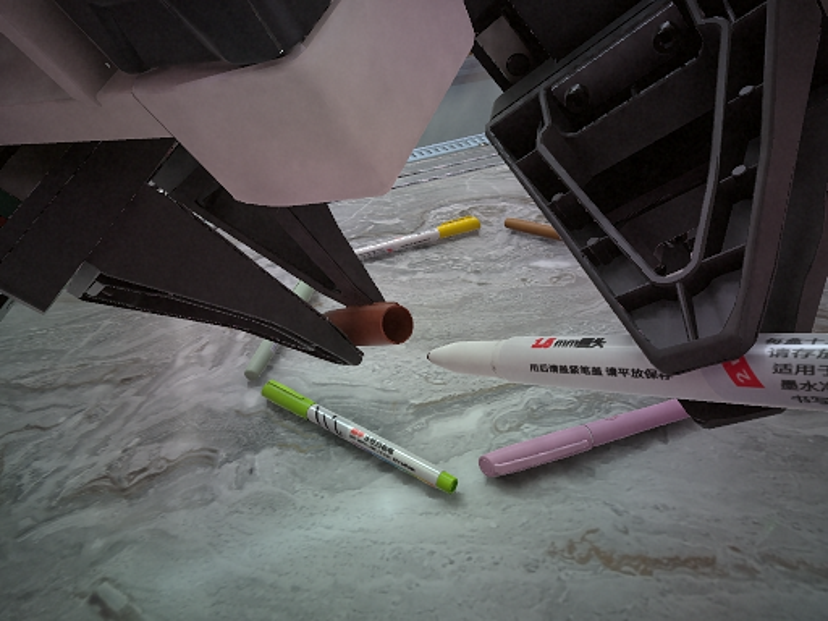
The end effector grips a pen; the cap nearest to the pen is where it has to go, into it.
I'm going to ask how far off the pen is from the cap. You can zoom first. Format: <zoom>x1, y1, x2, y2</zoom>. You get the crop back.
<zoom>330, 290, 500, 460</zoom>
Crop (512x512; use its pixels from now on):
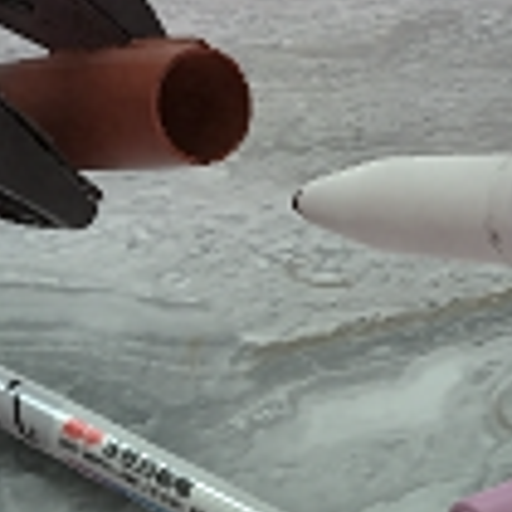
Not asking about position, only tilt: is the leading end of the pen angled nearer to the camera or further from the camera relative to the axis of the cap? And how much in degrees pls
nearer, 0.6°
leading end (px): (297, 201)
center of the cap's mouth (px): (203, 105)
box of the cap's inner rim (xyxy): [158, 52, 247, 158]
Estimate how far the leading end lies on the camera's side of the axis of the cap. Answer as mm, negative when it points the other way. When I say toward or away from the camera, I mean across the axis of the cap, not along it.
-4.8
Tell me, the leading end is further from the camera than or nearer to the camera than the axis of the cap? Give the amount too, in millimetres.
further, 4.8 mm
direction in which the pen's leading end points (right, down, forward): [-0.57, 0.05, 0.82]
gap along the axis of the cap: 7.4 mm
